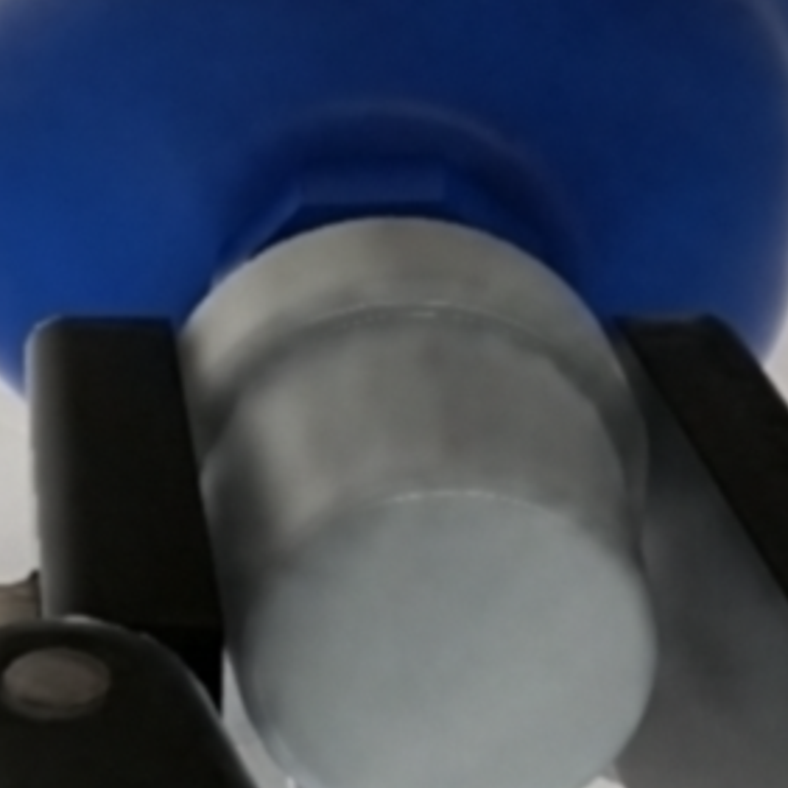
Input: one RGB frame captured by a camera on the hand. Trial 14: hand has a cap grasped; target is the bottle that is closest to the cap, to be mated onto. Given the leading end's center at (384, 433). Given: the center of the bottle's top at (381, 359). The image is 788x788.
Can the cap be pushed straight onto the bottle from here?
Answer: No. Swing the cap's rear end 7° left and 3° toward the camera, pivoting on its leading end. Then guide it straight on.

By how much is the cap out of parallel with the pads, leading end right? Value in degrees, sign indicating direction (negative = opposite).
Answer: 2
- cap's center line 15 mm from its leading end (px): (421, 573)
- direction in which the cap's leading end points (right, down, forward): [0.05, -0.33, 0.94]

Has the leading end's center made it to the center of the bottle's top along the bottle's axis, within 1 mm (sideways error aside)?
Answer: no
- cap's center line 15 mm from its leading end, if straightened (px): (383, 557)
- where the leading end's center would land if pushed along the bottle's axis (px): (385, 359)
